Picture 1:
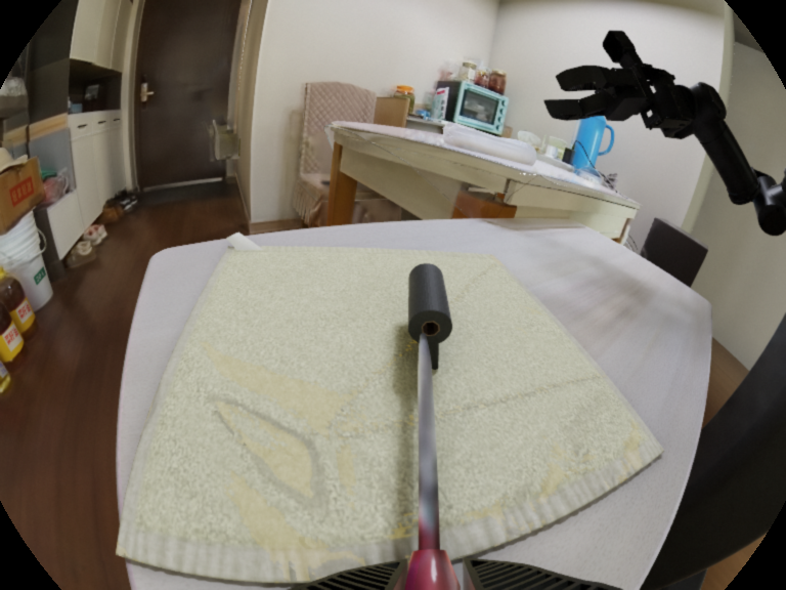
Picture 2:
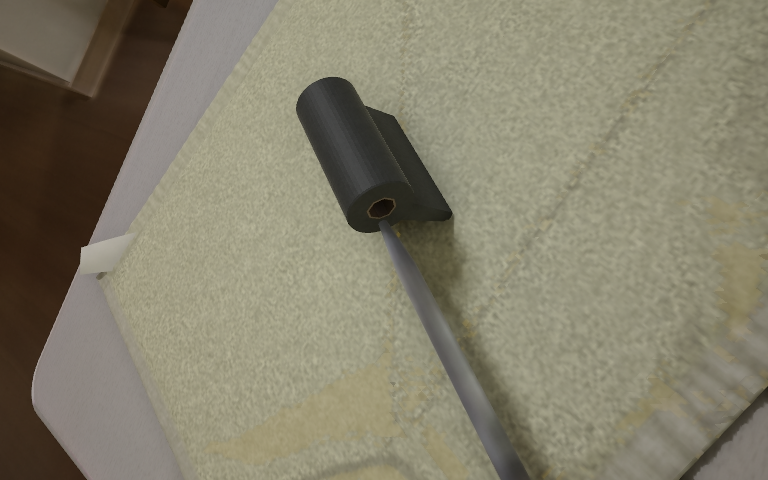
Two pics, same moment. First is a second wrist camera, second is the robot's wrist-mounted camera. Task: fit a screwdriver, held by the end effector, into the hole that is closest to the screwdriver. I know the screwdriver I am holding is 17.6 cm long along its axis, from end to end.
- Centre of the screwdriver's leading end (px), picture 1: [423, 334]
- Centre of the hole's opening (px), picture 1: [430, 328]
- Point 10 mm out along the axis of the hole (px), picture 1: [431, 342]
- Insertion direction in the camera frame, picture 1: [0.05, -0.52, 0.85]
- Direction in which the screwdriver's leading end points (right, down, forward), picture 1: [0.06, -0.53, 0.85]
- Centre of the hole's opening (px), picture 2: [381, 208]
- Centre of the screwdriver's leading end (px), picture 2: [382, 222]
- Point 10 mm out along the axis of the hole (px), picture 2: [394, 234]
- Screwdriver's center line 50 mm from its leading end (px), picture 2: [456, 368]
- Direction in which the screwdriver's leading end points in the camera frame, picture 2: [-0.37, -0.75, 0.55]
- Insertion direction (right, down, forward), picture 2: [-0.38, -0.74, 0.55]
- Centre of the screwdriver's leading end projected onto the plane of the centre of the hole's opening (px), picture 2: [380, 218]
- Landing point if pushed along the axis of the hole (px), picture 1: [422, 332]

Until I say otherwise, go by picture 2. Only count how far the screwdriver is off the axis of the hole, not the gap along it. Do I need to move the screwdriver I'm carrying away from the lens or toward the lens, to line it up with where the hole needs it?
I need to move it toward the lens.

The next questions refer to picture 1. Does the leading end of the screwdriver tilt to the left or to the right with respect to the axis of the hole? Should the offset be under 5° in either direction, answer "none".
none

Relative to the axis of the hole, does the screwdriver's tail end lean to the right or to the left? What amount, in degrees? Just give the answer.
Left, 1°
